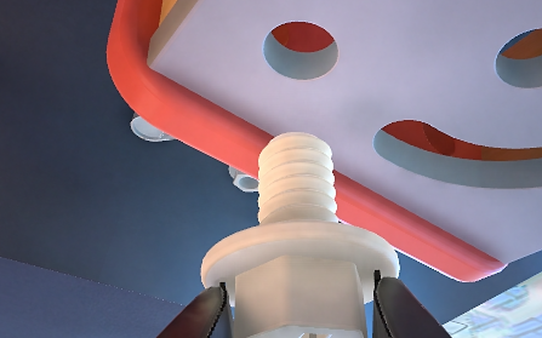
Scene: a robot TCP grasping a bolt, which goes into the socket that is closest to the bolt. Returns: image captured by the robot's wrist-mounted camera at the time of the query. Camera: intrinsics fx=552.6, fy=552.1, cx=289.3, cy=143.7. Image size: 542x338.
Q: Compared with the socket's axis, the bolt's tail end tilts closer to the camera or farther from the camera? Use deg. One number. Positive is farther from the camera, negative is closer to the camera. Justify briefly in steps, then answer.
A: If it were straight, the bolt would be seen about 50° from end-on
It's seen about 53° from end-on
Its tail end leans 53 - 50 = 3° farther from the camera, so its leading end points closer to the camera
Answer: 3

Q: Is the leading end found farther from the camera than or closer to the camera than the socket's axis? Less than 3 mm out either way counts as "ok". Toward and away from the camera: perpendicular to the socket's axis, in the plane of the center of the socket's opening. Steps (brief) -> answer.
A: Leading end at x=296, y=148, socket at x=300, y=52
Gap along the axis ≈ 18.7 mm
Pushed straight in, it lands at x=304, y=82
Its miss has a component of 29.8 px farther from the camera
Scale that way ≈ 3.53 px/mm
Offset = 29.8 / 3.53 = 8.4 mm
Answer: Farther

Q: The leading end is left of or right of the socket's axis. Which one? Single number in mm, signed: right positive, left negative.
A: 1.6

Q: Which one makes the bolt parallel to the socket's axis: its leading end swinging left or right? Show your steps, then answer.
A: Leading end at x=296, y=148
30 mm back along its center line: x=303, y=295
If it were straight, that would be at x=281, y=291
The difference has a component of 23.0 px right
At about 6.16 px/mm, that's 23.0 / 6.16 = 3.7 mm
Its tail end leans asin(3.7 / 30) = 7° that way, so its leading end points left
Answer: Right

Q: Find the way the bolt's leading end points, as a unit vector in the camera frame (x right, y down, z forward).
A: [-0.03, -0.80, 0.60]

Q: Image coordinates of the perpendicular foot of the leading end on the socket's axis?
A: x=292, y=118
